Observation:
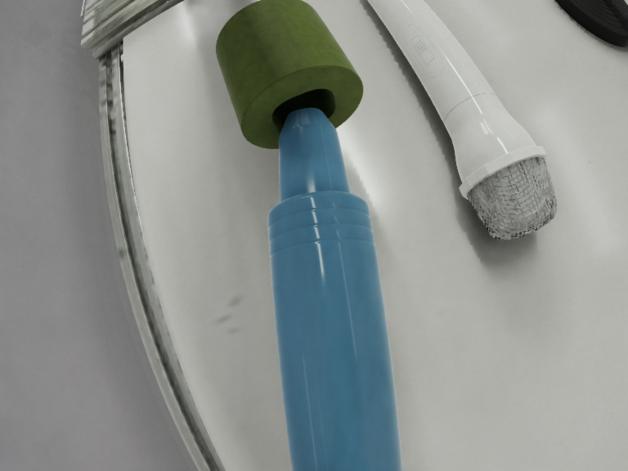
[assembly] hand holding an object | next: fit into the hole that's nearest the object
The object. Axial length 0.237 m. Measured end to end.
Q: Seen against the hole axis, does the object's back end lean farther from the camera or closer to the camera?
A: Closer
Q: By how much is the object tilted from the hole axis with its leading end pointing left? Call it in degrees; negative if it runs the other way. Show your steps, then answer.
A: Leading end at (306, 121)
50 mm back along its center line: (322, 255)
If it were straight, that would be at (362, 247)
The difference has a component of 38.9 px left
At about 3.19 px/mm, that's 38.9 / 3.19 = 12.2 mm
Its back end leans asin(12.2 / 50) = 14° that way, so its leading end points right
So: -14
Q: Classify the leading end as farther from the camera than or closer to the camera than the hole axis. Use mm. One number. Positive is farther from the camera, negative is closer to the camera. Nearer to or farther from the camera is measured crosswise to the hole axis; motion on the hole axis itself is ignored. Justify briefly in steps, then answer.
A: Leading end at (306, 121), hole at (304, 113)
Gap along the axis ≈ 2.1 mm
Pushed straight in, it lands at (304, 116)
Its miss has a component of 3.5 px farther from the camera
Scale that way ≈ 1.43 px/mm
Offset = 3.5 / 1.43 = 2.4 mm
So: 2.4
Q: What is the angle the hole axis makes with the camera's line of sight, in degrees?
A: 58 degrees
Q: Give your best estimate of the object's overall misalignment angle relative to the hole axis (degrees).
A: 16 degrees
